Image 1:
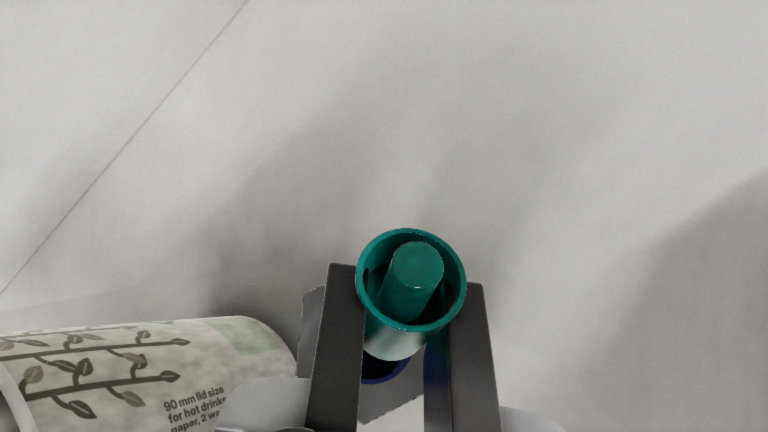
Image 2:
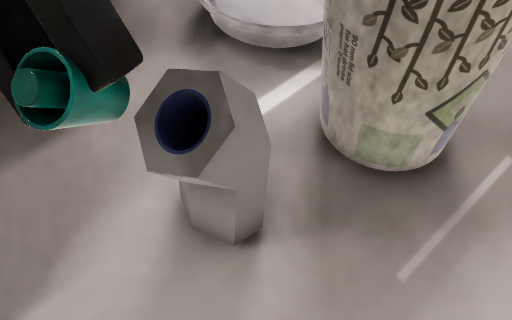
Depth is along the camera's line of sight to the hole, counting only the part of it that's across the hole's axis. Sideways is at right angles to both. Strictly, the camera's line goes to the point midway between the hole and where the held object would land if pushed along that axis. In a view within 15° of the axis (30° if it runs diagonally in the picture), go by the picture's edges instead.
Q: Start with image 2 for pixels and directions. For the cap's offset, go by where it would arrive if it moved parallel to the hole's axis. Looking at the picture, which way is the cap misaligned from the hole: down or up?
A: Down

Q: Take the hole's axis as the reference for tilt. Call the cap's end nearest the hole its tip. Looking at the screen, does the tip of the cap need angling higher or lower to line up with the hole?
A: Lower

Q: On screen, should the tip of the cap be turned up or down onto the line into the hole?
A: down

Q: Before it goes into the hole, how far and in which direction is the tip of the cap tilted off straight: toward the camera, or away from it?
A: 6° away from the camera

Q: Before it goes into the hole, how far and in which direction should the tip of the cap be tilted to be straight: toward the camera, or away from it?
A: 6° toward the camera

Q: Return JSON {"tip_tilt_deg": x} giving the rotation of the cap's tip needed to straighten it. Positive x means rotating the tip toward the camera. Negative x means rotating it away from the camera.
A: {"tip_tilt_deg": 6}

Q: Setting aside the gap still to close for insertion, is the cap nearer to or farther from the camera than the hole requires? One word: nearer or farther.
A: farther
